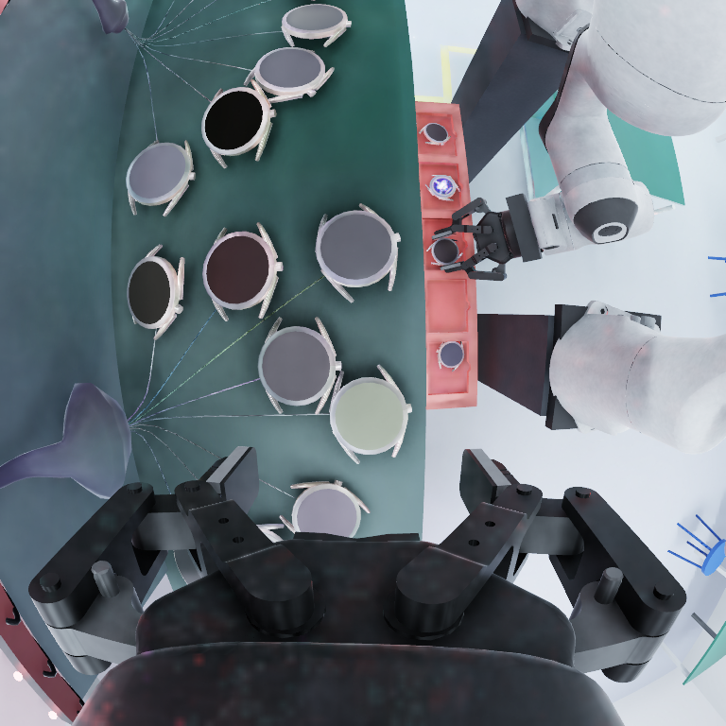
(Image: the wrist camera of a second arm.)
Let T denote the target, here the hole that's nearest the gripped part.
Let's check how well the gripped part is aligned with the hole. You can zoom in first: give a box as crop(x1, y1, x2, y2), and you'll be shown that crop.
crop(390, 190, 530, 330)
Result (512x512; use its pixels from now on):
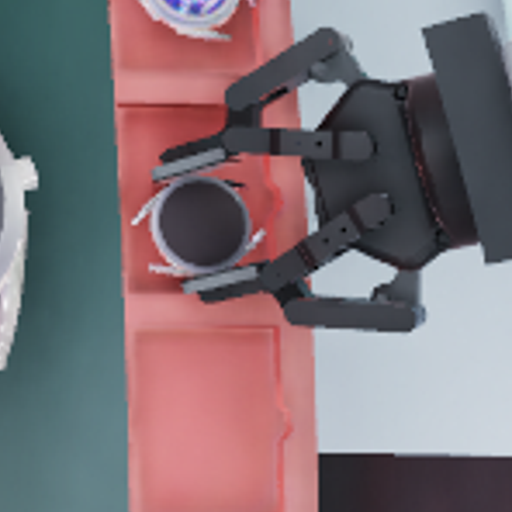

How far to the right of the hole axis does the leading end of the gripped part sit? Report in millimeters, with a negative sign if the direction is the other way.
-1

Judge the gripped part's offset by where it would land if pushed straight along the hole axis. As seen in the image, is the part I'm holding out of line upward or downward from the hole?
downward
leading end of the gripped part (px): (198, 228)
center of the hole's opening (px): (198, 196)
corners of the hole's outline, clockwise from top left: (106, 101), (274, 105), (286, 294), (116, 293)
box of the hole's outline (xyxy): [106, 101, 286, 294]
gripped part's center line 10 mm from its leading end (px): (202, 223)
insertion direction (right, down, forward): [-0.02, -0.13, 0.99]
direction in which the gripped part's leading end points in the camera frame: [0.03, -0.10, 0.99]
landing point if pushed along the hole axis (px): (196, 229)
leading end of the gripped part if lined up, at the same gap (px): (200, 195)
